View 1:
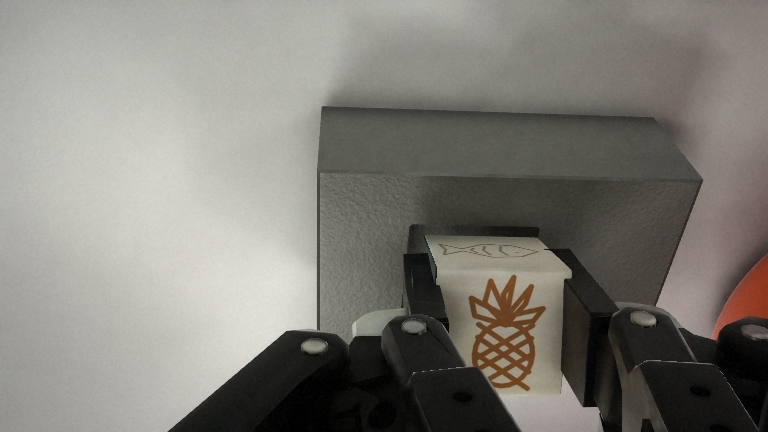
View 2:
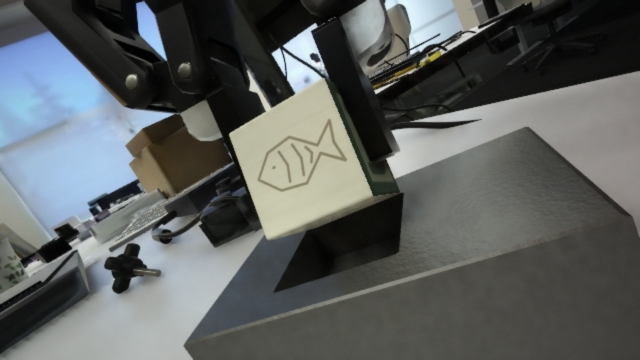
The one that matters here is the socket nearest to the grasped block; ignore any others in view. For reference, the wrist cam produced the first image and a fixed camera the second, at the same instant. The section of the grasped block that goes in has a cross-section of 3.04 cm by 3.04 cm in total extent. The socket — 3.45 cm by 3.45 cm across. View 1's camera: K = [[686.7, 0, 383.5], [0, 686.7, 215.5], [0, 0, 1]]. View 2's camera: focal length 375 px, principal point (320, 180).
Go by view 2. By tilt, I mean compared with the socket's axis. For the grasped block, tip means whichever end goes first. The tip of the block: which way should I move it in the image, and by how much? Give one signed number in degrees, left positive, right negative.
-7°

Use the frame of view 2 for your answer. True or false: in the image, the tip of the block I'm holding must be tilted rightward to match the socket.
True

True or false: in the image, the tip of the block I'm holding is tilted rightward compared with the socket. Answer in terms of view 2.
False

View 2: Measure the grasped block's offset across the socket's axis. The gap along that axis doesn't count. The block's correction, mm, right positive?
-1.9 mm

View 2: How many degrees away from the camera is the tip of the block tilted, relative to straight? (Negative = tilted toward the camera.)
-22°

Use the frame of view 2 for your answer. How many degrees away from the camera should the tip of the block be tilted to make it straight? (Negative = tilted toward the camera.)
22°

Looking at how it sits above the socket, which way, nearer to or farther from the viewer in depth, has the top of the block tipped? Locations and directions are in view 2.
Away from the viewer
